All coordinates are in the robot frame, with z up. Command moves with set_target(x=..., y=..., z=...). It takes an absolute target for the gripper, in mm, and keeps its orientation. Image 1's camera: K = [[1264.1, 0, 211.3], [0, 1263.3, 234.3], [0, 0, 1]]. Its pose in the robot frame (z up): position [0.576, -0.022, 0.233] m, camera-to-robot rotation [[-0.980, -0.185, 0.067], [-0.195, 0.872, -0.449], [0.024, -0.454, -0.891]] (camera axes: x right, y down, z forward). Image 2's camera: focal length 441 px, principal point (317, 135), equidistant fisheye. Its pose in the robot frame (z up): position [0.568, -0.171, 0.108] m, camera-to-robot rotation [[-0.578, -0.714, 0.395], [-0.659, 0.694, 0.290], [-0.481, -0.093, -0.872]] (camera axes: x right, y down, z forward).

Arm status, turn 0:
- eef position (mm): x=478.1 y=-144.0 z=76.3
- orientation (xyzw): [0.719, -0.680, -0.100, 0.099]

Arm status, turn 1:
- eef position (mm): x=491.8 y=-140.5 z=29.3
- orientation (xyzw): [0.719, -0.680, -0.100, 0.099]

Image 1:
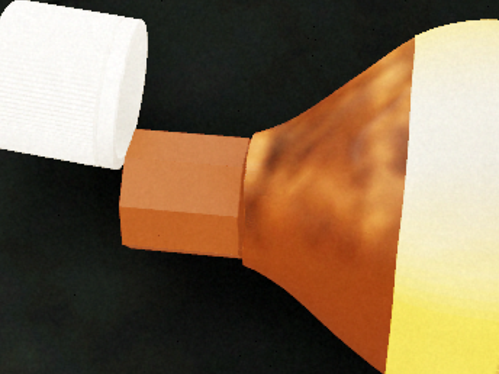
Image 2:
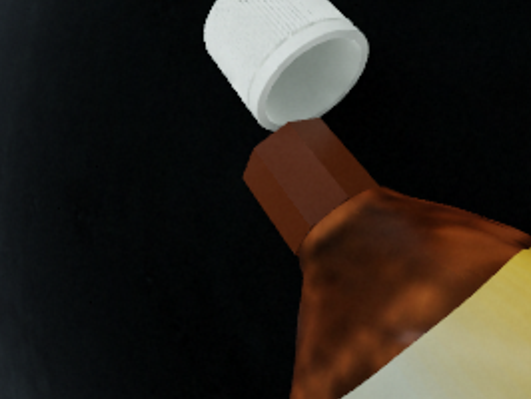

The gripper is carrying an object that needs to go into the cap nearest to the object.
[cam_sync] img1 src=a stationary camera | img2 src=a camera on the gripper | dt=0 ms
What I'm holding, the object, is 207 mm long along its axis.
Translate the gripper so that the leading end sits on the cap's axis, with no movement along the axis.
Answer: set_target(x=491.9, y=-157.8, z=34.5)
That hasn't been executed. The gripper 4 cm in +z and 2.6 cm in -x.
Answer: set_target(x=465.8, y=-140.5, z=69.3)
